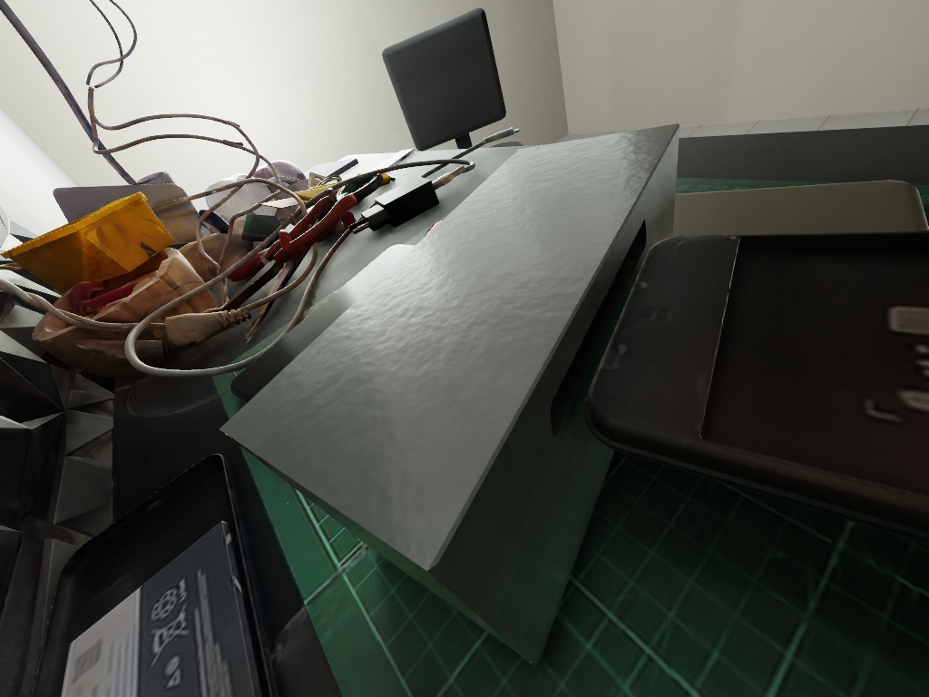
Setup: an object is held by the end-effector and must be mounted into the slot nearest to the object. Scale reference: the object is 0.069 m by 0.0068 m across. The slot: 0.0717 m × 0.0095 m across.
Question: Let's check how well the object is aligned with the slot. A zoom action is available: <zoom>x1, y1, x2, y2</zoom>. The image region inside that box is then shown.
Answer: <zoom>399, 20, 929, 550</zoom>
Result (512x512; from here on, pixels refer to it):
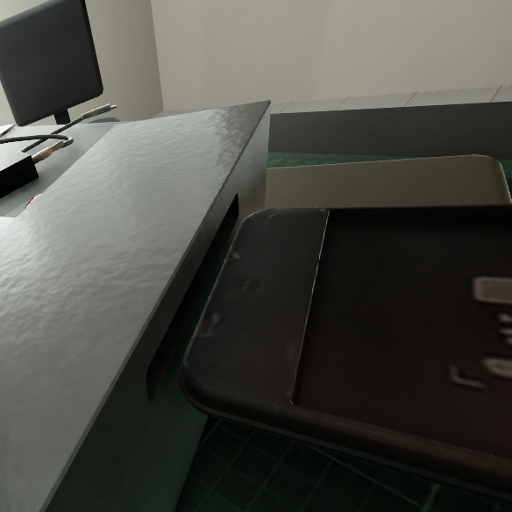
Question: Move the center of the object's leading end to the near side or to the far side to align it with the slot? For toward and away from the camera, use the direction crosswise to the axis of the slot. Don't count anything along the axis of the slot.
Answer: near side
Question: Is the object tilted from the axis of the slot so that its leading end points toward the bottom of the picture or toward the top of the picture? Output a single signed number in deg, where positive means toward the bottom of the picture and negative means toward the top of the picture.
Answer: +1
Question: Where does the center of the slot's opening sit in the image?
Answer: (202, 277)
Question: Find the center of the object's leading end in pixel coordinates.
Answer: (211, 288)
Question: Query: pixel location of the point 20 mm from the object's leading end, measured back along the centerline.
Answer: (304, 298)
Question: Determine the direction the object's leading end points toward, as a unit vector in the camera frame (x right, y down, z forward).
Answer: [-0.81, -0.15, 0.57]
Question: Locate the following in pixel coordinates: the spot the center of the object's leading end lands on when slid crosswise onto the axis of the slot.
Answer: (208, 278)
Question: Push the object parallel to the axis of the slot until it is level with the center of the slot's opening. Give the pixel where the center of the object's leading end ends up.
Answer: (205, 287)
